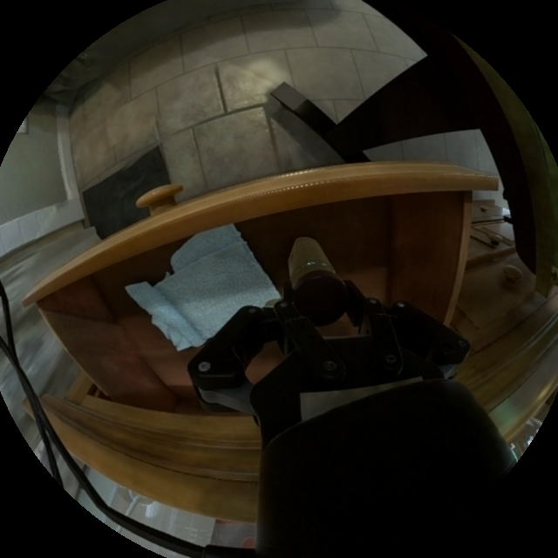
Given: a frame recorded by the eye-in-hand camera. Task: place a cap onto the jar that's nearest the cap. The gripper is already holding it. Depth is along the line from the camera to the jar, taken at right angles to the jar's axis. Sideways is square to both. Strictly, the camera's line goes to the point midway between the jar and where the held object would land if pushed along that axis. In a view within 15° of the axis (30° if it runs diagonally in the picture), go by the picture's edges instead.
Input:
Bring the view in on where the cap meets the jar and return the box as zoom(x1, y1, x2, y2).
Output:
zoom(270, 230, 370, 330)
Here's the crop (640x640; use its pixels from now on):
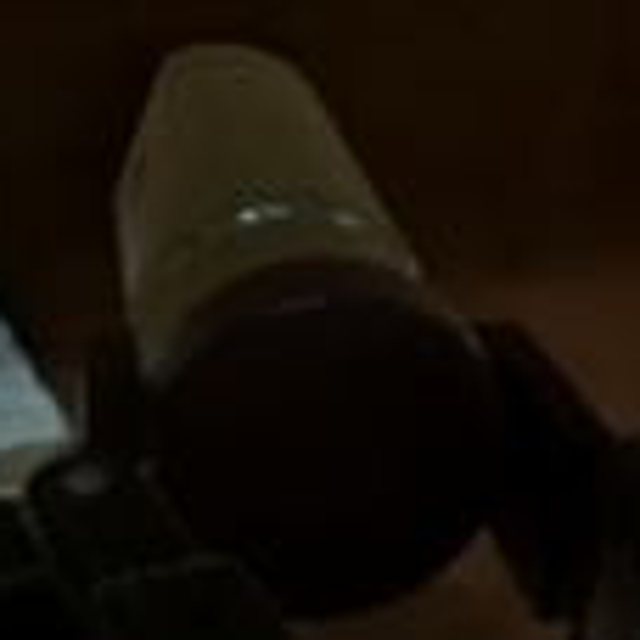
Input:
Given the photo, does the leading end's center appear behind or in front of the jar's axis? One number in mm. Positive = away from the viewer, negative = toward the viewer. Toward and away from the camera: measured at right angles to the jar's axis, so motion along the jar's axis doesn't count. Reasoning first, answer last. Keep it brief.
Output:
Leading end at (312, 421), jar at (300, 388)
Gap along the axis ≈ 9.4 mm
Pushed straight on, it lands at (299, 382)
Its miss has a component of 5.5 px toward the viewer
Scale that way ≈ 6.59 px/mm
Offset = 5.5 / 6.59 = 0.8 mm
=> -0.8
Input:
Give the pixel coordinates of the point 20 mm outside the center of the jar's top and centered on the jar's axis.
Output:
(329, 475)
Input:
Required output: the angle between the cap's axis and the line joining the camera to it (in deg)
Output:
31 deg
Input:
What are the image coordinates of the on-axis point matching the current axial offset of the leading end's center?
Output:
(313, 426)
